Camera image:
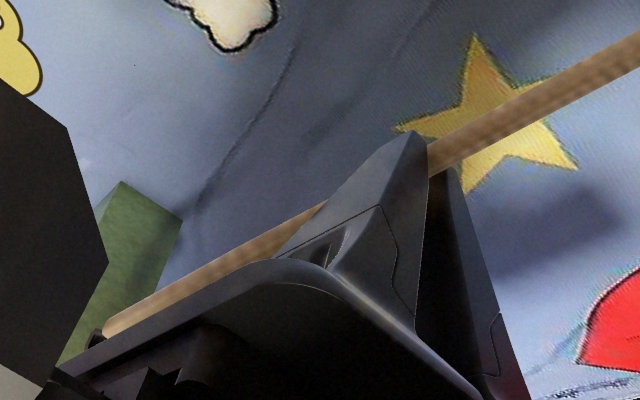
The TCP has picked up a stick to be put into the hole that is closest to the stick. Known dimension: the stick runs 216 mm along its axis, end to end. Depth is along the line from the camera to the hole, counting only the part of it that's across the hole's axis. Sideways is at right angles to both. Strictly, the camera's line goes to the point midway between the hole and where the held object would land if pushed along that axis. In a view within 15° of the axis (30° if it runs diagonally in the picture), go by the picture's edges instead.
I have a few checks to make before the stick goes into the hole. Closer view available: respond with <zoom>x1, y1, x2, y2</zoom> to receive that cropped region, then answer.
<zoom>50, 270, 150, 370</zoom>
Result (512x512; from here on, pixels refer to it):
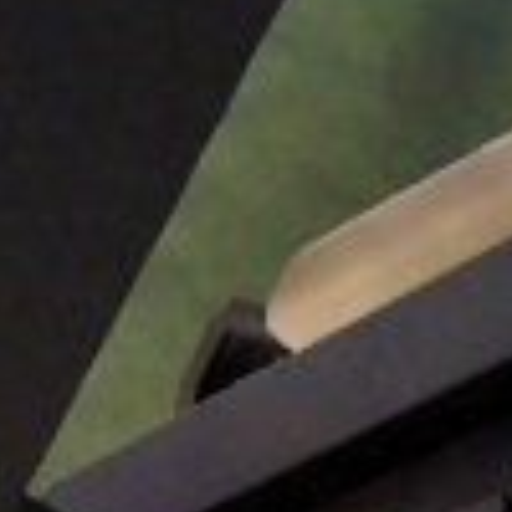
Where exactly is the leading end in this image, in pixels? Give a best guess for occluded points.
(314, 314)
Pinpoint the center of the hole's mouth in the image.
(271, 398)
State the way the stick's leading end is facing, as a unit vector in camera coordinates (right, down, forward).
[-0.67, 0.38, 0.64]
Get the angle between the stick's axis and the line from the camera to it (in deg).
32 deg
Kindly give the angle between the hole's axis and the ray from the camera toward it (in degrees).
33 deg
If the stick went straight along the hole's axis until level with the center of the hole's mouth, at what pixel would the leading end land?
(278, 341)
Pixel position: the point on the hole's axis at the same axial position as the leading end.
(307, 371)
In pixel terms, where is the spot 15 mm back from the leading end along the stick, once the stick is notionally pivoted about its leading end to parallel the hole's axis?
(436, 218)
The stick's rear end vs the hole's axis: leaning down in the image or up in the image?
Down
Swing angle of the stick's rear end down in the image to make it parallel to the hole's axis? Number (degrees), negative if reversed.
-5
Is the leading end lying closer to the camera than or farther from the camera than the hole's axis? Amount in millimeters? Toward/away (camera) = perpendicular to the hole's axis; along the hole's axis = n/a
Farther, 2.8 mm
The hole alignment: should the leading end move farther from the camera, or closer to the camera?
Closer
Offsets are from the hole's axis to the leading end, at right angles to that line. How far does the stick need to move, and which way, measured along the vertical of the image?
2.4 mm toward the bottom
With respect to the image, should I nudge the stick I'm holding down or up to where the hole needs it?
down
